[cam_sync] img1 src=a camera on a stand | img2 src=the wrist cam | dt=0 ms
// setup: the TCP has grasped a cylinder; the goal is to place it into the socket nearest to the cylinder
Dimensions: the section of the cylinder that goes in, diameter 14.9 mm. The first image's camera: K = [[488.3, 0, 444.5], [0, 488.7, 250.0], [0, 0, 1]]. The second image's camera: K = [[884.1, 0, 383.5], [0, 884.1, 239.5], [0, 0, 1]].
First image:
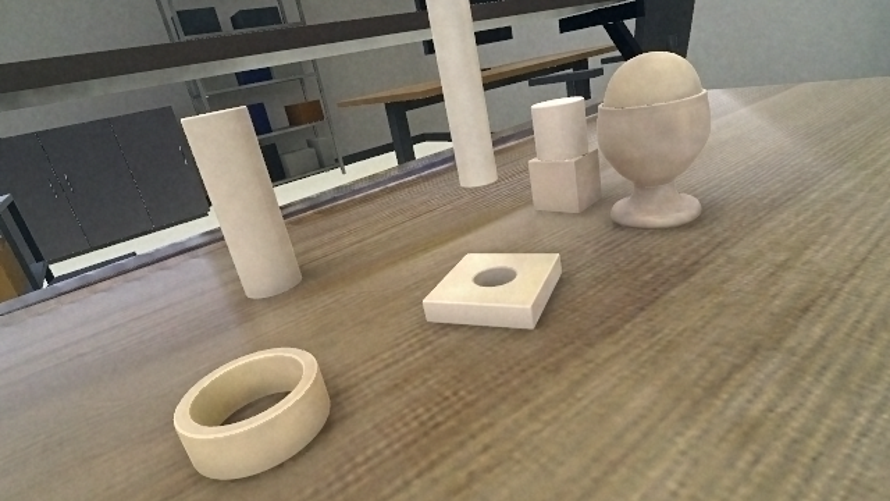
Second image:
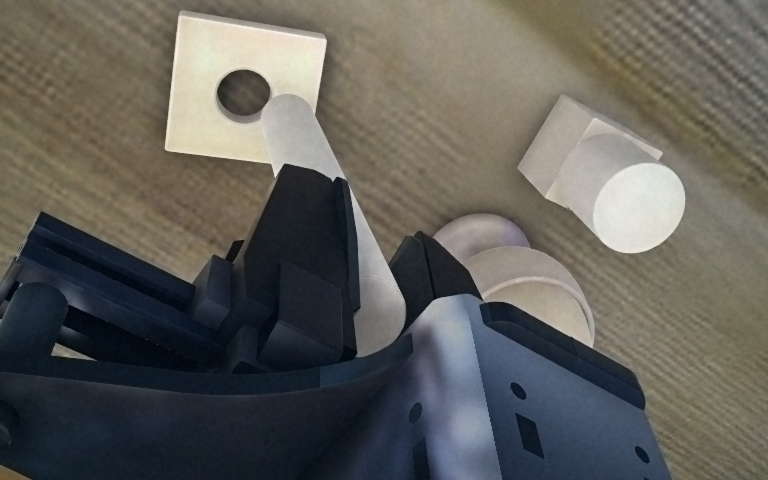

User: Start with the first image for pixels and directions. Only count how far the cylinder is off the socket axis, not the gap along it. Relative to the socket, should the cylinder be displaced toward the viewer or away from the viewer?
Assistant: Toward the viewer
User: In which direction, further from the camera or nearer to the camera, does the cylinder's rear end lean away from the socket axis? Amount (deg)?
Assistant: Further, 1 deg
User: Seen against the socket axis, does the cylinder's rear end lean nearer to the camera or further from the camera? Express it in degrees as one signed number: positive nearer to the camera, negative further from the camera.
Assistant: -1
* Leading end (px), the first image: [479, 182]
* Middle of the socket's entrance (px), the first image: [494, 276]
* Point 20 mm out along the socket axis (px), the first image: [486, 229]
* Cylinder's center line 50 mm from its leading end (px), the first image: [455, 47]
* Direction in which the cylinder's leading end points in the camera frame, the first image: [0.20, 0.92, 0.34]
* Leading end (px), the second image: [287, 119]
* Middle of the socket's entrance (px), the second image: [244, 97]
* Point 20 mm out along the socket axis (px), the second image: [246, 114]
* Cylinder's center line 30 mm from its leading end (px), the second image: [297, 152]
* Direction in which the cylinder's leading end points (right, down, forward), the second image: [-0.18, -0.39, 0.90]
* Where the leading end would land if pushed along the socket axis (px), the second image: [279, 87]
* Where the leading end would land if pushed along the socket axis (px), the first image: [493, 264]
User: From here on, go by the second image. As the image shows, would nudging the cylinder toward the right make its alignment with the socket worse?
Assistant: Yes
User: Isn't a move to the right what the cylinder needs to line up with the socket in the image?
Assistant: No
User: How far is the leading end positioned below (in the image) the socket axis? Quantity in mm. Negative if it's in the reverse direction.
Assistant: -2
